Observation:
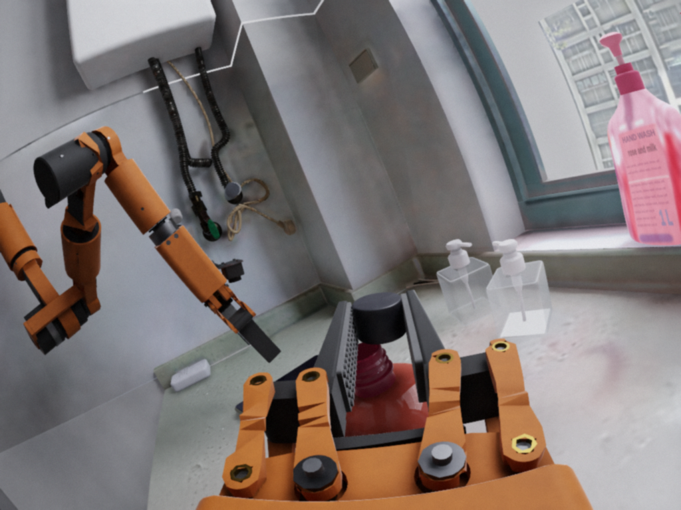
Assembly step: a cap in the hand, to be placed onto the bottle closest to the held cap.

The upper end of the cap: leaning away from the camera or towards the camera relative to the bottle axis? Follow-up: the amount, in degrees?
towards, 1°

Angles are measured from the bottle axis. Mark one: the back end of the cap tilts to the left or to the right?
right

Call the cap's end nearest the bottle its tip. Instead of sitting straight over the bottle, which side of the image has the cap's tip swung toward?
Left

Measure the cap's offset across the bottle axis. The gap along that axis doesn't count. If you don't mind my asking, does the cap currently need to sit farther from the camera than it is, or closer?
closer
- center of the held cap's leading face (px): (382, 333)
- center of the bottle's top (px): (360, 351)
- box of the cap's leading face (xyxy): [357, 322, 406, 344]
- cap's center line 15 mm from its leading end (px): (377, 306)
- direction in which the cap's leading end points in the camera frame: [0.19, 0.97, 0.18]
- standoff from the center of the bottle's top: 3 mm
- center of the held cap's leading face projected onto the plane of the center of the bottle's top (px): (384, 338)
